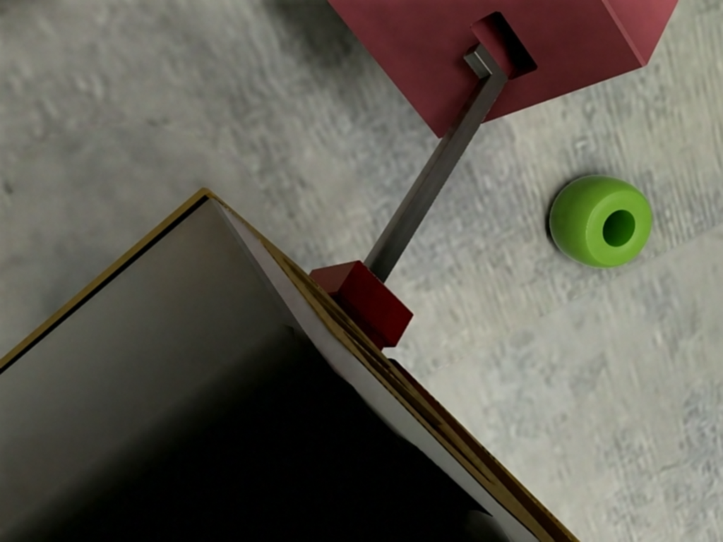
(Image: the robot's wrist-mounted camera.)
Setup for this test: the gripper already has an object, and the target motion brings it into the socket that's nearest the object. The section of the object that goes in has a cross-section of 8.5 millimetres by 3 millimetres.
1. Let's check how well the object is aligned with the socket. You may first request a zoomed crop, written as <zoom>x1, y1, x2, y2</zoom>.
<zoom>360, 0, 590, 230</zoom>
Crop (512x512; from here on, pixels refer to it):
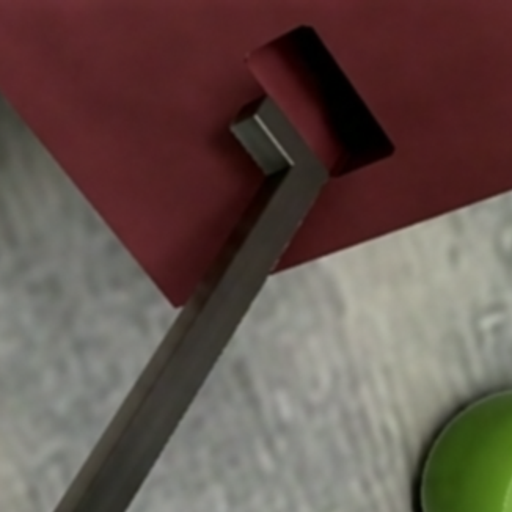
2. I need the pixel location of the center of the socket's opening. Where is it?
(319, 104)
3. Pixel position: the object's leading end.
(287, 139)
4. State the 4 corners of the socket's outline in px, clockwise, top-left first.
(240, 56), (308, 21), (398, 152), (329, 180)
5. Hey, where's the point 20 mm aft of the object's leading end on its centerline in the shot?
(179, 309)
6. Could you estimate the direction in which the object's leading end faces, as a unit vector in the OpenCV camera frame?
[0.48, -0.75, 0.45]
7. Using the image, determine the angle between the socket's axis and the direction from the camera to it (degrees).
42
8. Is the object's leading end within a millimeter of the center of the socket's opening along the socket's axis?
Yes
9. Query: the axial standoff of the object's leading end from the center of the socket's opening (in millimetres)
0.4
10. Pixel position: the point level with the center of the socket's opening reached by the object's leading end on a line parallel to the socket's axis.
(290, 135)
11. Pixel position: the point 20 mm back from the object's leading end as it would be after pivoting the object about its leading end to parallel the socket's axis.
(177, 307)
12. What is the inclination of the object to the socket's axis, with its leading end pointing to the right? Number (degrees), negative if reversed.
-1
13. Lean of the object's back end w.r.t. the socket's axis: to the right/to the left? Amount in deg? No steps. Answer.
1 degree right
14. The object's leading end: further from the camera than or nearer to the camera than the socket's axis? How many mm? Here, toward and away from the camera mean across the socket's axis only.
4.2 mm further
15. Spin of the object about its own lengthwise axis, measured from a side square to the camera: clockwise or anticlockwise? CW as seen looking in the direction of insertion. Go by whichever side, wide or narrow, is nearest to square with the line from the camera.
Clockwise
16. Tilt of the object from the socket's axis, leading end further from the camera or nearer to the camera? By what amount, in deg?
0 degrees
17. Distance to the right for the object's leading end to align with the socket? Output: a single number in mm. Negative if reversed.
0.6
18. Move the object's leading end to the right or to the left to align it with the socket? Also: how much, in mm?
0.6 mm right
